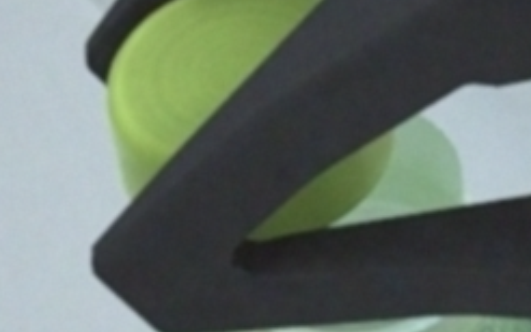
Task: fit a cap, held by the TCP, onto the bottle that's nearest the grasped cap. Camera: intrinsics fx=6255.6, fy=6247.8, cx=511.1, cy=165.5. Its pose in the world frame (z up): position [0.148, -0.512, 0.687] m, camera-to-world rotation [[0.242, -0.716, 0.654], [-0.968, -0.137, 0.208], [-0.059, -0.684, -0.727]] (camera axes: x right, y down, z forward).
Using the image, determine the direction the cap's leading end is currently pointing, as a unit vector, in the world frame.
[0.02, -0.05, -1.00]

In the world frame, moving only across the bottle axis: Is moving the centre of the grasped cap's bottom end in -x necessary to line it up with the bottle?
No

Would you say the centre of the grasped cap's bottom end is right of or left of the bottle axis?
Left

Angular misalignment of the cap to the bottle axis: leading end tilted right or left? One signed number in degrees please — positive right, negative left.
+3.3

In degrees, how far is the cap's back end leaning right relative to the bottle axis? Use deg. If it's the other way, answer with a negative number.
-3.3

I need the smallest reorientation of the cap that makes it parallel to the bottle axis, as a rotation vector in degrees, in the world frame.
[3, 1, 0]

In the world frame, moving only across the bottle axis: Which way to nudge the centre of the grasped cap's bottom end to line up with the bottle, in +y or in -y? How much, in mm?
-y, 9 mm
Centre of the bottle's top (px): [345, 183]
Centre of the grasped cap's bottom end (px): [256, 146]
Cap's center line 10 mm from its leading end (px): [242, 82]
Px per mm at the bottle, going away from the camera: 6.7

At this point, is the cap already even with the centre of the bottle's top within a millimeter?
No
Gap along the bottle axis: 7 mm
